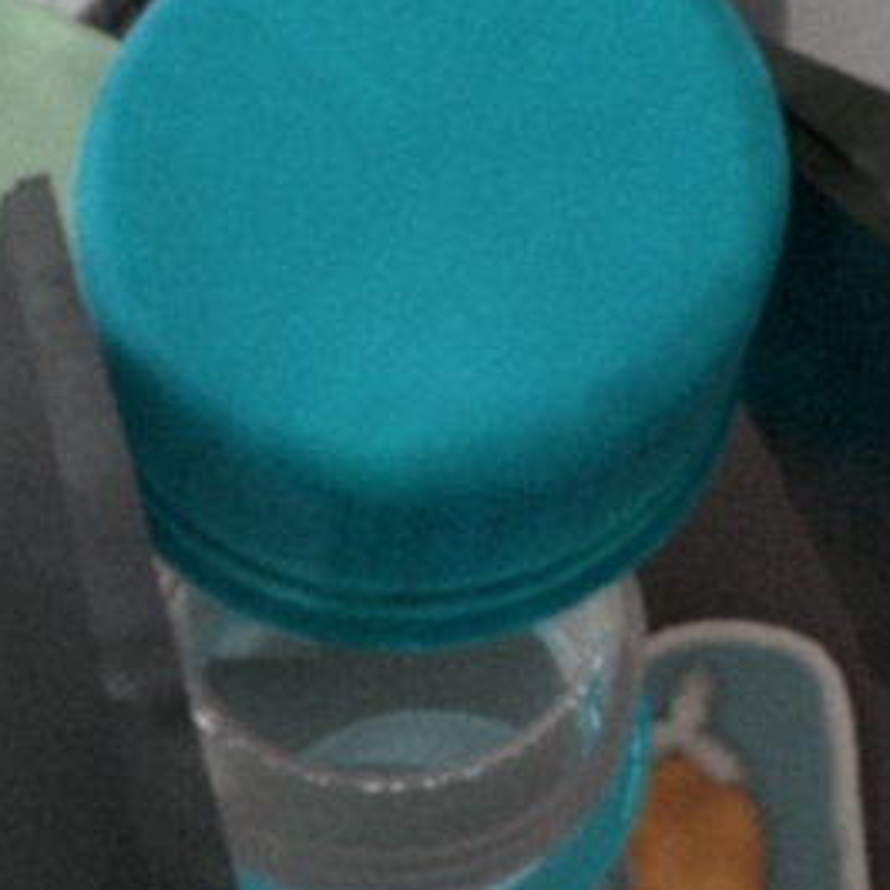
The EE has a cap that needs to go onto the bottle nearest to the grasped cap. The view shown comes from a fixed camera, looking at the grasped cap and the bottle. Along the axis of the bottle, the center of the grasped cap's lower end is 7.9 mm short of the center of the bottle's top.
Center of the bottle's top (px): (383,592)
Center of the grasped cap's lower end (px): (397,348)
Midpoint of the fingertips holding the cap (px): (334,149)
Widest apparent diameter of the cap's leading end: 668 px
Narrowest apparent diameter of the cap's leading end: 590 px
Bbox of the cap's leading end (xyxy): [72, 62, 740, 656]
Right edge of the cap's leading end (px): (740,350)
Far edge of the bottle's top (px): (391,395)
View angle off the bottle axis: 31°
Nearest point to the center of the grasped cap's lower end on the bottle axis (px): (386,506)
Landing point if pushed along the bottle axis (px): (394,441)

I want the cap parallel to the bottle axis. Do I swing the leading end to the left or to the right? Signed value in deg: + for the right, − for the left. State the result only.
+3

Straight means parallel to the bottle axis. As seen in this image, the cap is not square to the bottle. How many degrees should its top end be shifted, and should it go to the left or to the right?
3 degrees, to the left

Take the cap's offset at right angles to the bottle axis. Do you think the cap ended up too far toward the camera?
No

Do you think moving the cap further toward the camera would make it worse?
No

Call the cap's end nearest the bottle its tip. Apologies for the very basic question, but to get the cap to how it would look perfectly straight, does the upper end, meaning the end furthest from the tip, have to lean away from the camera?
Yes

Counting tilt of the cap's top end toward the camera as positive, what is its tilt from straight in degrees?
10°
